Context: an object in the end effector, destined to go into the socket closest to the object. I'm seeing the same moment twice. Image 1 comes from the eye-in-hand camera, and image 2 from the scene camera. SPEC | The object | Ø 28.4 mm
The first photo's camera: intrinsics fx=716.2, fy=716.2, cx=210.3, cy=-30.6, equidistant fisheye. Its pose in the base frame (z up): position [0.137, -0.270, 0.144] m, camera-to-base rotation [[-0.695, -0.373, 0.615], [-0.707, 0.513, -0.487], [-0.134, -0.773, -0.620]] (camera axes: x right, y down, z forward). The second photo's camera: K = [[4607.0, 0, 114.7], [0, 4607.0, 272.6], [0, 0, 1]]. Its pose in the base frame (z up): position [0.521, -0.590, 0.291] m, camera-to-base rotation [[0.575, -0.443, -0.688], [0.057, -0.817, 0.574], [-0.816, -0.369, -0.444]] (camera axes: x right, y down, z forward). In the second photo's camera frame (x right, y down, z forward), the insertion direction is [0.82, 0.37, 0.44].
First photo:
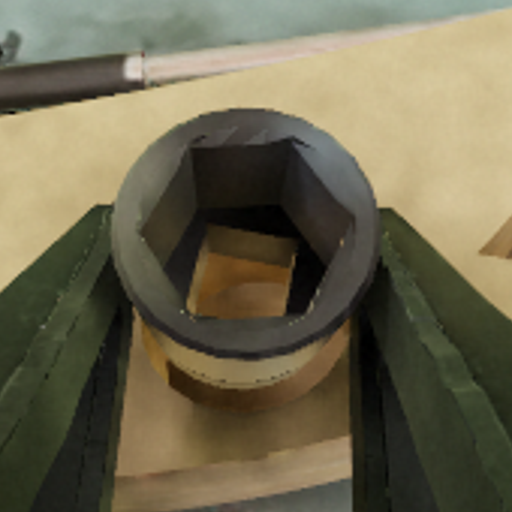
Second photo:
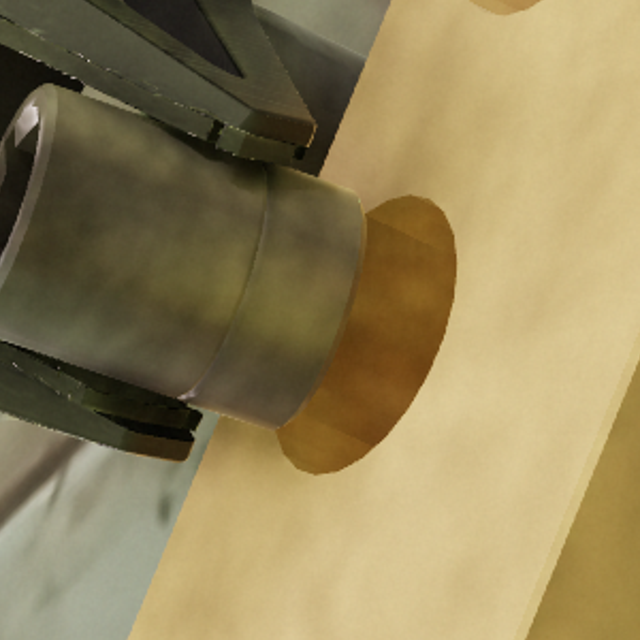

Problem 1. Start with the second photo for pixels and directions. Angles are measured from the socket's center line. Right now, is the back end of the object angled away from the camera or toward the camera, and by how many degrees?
Away from the camera, 13.6 degrees
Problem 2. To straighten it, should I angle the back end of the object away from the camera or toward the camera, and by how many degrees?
Toward the camera, 13.6 degrees
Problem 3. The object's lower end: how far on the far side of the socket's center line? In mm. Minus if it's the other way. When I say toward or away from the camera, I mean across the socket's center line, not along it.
0
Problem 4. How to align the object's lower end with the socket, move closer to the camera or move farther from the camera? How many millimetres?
0 mm
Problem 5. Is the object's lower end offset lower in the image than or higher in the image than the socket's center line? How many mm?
0 mm
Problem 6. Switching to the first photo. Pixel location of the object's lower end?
[240, 299]
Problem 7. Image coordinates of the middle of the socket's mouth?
[244, 313]
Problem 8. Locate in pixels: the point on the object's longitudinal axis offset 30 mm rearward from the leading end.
[245, 246]
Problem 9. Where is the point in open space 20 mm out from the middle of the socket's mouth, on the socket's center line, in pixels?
[230, 256]
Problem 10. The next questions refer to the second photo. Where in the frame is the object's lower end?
[317, 313]
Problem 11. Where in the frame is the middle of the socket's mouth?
[363, 334]
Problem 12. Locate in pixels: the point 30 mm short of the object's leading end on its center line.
[69, 227]
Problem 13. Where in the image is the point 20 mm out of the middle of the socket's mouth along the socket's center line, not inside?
[219, 268]
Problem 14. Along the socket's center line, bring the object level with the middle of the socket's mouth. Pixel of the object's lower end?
[361, 333]
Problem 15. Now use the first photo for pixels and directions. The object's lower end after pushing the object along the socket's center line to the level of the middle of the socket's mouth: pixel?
[244, 314]
